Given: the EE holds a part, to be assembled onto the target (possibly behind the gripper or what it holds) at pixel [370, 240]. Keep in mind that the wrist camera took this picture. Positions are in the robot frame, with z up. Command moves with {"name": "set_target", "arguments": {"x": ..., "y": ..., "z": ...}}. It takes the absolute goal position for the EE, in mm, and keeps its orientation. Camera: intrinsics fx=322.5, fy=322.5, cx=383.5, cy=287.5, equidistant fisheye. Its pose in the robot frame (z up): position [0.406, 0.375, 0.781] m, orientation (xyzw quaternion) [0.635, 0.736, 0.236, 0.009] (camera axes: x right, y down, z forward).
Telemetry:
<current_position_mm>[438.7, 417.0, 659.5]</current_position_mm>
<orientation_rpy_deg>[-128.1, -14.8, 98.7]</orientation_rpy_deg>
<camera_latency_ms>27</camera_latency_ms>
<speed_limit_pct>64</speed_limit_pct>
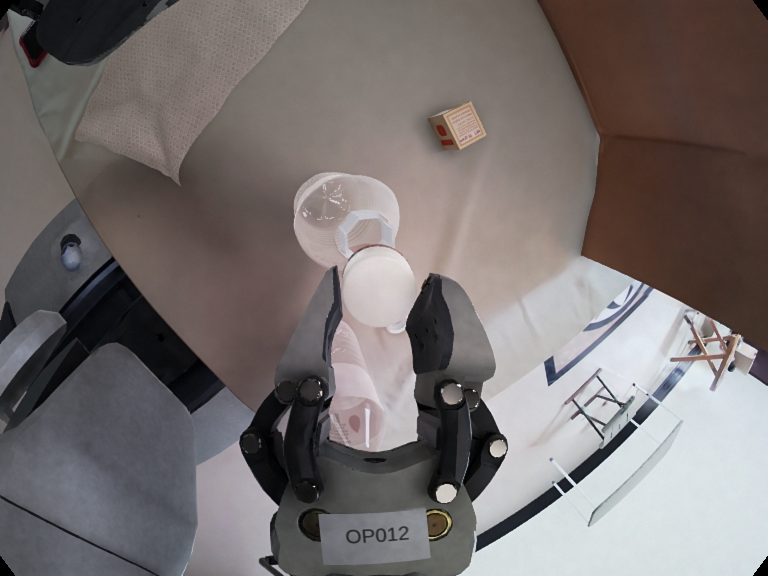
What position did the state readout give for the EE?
[438.7, 417.0, 659.5]
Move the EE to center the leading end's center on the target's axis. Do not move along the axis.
{"name": "set_target", "arguments": {"x": 423.6, "y": 413.3, "z": 659.5}}
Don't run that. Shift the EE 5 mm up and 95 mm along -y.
{"name": "set_target", "arguments": {"x": 438.7, "y": 322.0, "z": 664.5}}
